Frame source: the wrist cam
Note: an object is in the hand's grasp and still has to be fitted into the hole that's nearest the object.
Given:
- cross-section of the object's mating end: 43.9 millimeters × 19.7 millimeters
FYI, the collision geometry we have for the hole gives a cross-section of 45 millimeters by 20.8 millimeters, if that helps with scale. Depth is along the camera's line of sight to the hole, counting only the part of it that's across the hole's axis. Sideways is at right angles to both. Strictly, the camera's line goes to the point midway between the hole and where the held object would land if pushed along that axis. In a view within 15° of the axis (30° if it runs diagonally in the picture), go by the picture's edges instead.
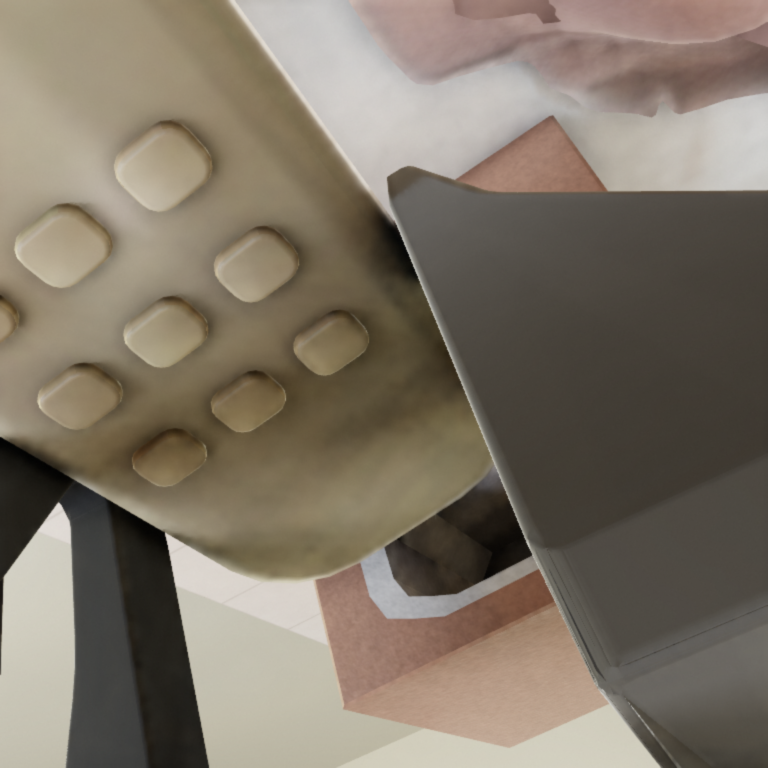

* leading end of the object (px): (402, 498)
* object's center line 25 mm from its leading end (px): (296, 403)
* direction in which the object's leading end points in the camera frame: [0.52, 0.55, 0.66]
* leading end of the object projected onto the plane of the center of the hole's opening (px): (441, 524)
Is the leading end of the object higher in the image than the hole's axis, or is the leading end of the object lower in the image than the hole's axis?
lower
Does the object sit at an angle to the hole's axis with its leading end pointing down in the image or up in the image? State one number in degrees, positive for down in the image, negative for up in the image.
5
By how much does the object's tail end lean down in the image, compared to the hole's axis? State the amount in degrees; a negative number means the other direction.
-5
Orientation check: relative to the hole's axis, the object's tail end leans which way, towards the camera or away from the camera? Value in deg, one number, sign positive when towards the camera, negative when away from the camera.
-7
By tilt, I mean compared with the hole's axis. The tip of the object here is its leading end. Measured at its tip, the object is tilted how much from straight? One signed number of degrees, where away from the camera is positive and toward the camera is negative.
-7°
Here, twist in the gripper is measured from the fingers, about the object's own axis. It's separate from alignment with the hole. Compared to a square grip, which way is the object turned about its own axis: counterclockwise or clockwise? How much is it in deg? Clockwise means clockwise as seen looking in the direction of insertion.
5° counterclockwise
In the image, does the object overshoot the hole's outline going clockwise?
No.
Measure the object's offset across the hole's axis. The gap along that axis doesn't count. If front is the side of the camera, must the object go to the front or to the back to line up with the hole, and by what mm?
To the front, 6.3 mm.
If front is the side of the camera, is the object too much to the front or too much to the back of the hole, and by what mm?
Too much to the back, 6.3 mm.
